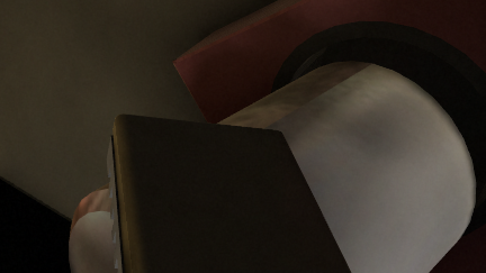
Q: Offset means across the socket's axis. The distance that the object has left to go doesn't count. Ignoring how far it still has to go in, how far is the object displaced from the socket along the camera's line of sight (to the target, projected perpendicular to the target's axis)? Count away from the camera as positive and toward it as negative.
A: +0.8 mm
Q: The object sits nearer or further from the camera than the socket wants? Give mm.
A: Further, 0.8 mm.
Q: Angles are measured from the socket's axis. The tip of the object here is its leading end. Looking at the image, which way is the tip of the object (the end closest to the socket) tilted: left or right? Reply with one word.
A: right
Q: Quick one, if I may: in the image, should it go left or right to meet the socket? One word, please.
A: left
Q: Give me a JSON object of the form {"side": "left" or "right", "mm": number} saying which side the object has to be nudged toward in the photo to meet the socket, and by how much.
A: {"side": "left", "mm": 0.8}
